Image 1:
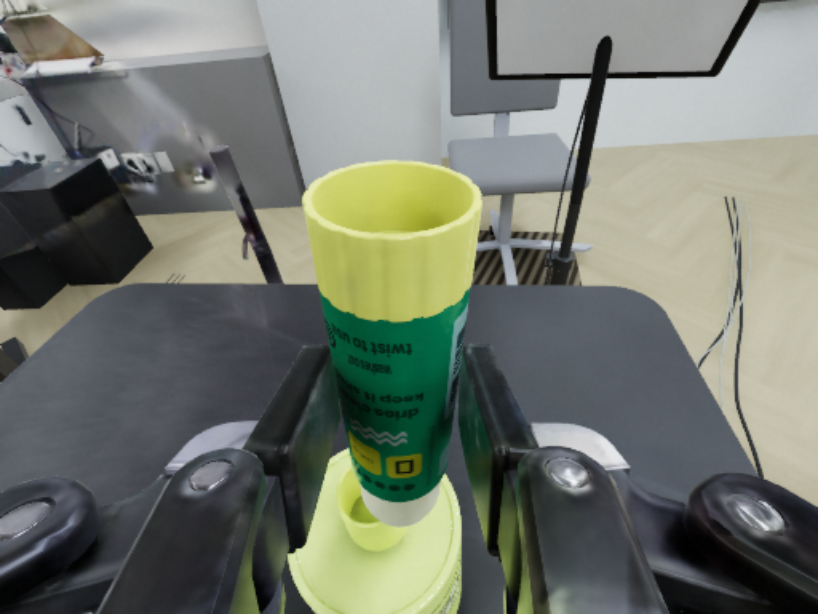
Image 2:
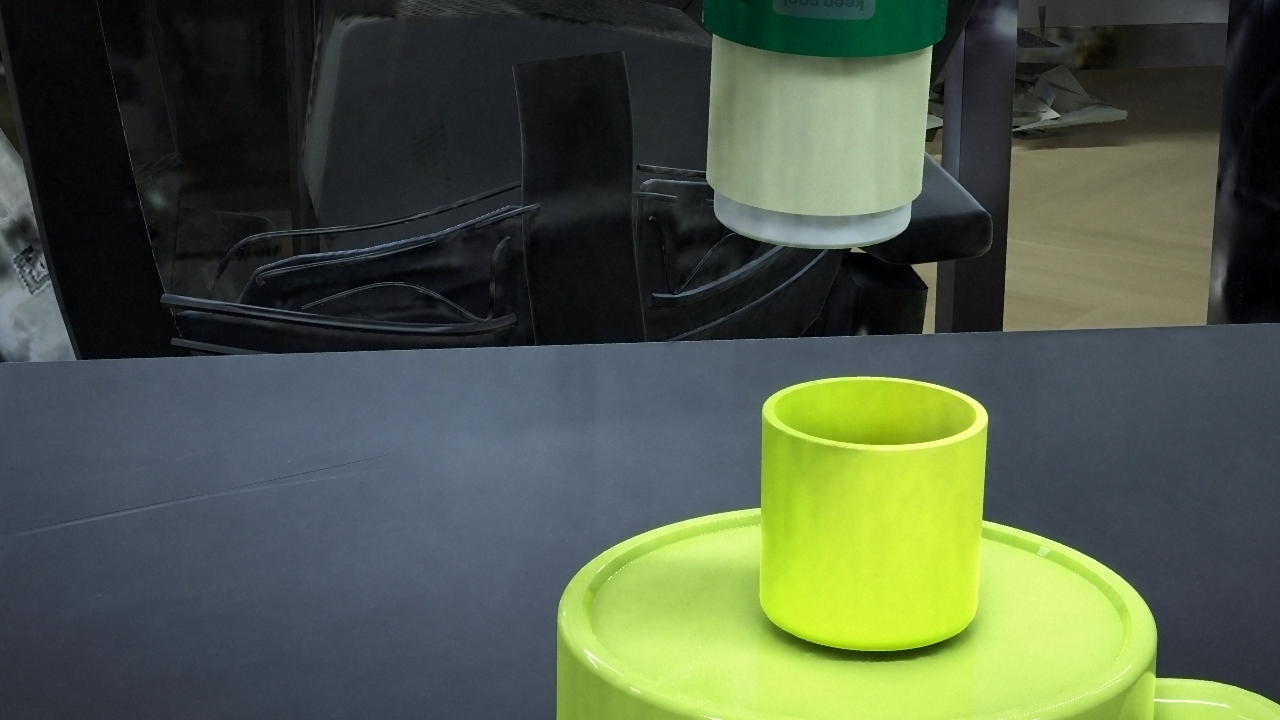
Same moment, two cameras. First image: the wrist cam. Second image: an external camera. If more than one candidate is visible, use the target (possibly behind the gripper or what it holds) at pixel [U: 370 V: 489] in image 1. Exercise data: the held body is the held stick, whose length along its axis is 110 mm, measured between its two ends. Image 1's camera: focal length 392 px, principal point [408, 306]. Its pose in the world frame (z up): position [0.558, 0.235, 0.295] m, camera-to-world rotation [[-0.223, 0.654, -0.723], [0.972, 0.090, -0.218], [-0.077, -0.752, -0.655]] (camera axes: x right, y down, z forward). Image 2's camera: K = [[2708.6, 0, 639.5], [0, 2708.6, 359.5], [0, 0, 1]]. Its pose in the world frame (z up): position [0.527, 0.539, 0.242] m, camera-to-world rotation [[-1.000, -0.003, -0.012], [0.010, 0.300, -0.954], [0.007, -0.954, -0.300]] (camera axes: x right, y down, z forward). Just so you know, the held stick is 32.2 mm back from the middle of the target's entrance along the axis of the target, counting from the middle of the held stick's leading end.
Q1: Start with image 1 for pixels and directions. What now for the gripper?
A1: Tilt the held stick's upper end 4 deg to the left, pivoting on its bottom. Shift the held stick 11.1 mm to the left and 19.1 mm further from the camera. Then slide it straight in.
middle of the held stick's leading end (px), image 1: [400, 489]
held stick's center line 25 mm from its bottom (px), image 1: [399, 452]
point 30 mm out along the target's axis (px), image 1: [359, 454]
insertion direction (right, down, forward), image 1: [0.08, 0.75, 0.66]
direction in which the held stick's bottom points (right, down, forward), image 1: [0.00, 0.76, 0.65]
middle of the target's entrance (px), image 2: [874, 411]
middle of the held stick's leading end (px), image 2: [811, 218]
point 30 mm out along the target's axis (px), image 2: [882, 198]
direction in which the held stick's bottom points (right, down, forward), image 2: [-0.03, 0.93, 0.37]
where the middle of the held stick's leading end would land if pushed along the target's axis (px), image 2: [805, 458]
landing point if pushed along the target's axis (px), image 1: [407, 525]
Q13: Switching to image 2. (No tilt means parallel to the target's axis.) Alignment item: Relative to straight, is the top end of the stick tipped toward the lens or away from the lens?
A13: The top end is tipped 4° toward the lens.
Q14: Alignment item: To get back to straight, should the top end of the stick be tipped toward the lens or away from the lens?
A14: The top end should be tipped 4° away from the lens.
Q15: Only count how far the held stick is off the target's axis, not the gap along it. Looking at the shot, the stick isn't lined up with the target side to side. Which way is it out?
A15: Left
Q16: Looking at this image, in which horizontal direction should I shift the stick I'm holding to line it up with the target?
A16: To the right.
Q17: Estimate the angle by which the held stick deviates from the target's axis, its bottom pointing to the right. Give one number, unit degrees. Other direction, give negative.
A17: -2
